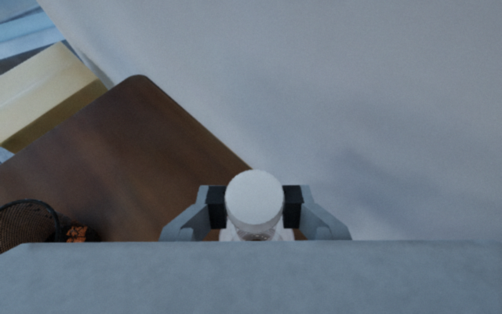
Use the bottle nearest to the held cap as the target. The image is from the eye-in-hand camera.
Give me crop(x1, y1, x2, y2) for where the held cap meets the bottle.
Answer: crop(190, 150, 310, 270)
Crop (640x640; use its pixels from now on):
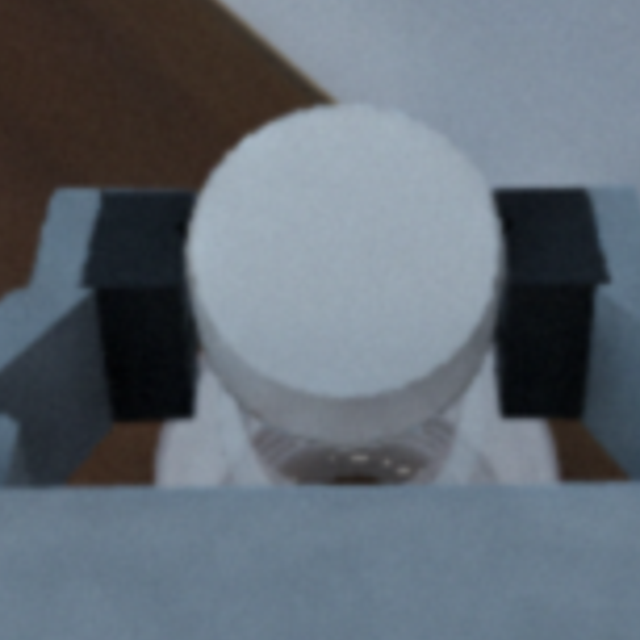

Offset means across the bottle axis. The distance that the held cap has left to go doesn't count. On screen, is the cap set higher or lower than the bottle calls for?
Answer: higher

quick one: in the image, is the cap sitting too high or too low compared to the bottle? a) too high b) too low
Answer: a
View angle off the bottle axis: 12.3 deg
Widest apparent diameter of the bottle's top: 271 px
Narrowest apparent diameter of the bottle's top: 264 px
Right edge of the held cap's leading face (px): (493, 301)
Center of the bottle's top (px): (350, 405)
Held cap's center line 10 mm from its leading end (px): (345, 271)
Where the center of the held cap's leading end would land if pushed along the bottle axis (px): (350, 370)
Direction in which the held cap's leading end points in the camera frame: [0.01, 0.46, 0.89]
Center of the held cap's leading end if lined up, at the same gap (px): (346, 342)
